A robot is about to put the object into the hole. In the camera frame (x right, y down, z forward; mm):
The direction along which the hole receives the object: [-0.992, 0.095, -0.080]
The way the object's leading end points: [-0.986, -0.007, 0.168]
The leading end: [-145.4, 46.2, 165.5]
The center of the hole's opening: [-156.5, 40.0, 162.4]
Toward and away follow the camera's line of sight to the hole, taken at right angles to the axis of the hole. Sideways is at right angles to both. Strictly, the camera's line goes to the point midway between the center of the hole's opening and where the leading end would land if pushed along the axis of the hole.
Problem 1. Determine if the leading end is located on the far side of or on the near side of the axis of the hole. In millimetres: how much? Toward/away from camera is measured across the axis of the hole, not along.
3 mm to the far side

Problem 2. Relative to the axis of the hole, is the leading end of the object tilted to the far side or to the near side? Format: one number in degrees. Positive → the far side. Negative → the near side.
+13.2

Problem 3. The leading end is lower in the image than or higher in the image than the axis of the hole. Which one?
Lower

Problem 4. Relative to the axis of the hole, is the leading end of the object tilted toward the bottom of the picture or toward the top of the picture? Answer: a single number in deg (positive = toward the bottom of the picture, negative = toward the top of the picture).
-8.0
